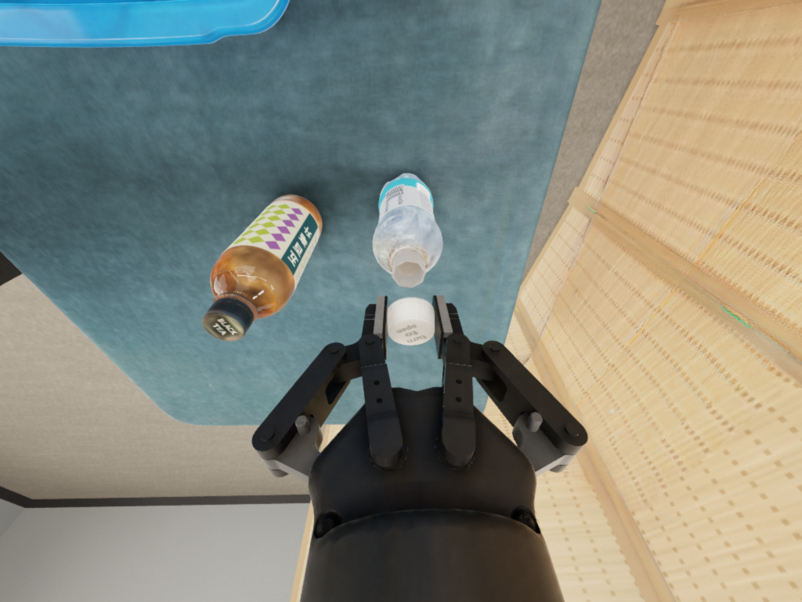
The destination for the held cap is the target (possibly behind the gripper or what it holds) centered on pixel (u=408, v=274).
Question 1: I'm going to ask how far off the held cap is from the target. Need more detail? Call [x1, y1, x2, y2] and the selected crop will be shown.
[370, 250, 500, 380]
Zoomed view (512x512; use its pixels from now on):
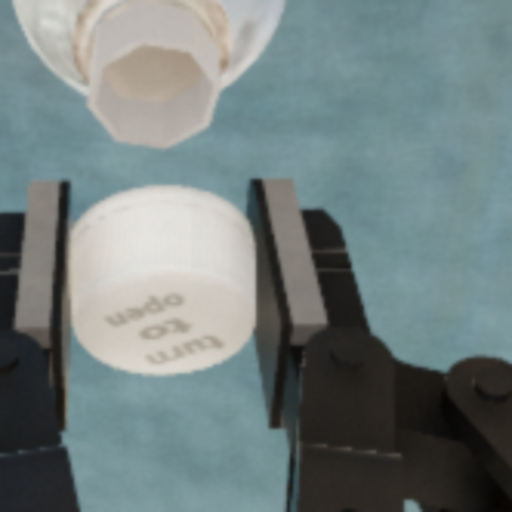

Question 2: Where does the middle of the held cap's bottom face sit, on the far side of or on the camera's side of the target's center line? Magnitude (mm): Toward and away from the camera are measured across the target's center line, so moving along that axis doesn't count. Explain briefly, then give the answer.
Leading end at [160, 245], target at [153, 96]
Gap along the axis ≈ 36.4 mm
Pushed straight on, it lands at [155, 120]
Its miss has a component of 24.3 px away from the camera
Scale that way ≈ 4.34 px/mm
Offset = 24.3 / 4.34 = 5.6 mm
So: Far side, 5.6 mm

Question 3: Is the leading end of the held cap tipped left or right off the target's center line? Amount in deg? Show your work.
Leading end at [160, 245]
10 mm back along its center line: [163, 294]
If it were straight, that would be at [162, 286]
The difference has a component of 0.4 px right
At about 6.21 px/mm, that's 0.4 / 6.21 = 0.1 mm
Its back end leans asin(0.1 / 10) = 1° that way, so its leading end points left
So: Left, 1 degree

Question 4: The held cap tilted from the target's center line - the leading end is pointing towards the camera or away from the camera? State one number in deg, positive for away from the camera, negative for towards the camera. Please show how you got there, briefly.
If it were straight, the held cap would be seen about 41° from end-on
It's seen about 52° from end-on
Its back end leans 52 - 41 = 11° away from the camera, so its leading end points towards the camera
So: -11

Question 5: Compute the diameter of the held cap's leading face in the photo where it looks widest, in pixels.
186 px

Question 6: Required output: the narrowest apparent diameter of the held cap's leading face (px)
114 px

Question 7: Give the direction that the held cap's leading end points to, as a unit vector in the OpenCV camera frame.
[-0.02, -0.76, 0.65]

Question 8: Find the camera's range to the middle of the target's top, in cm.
21.6 cm
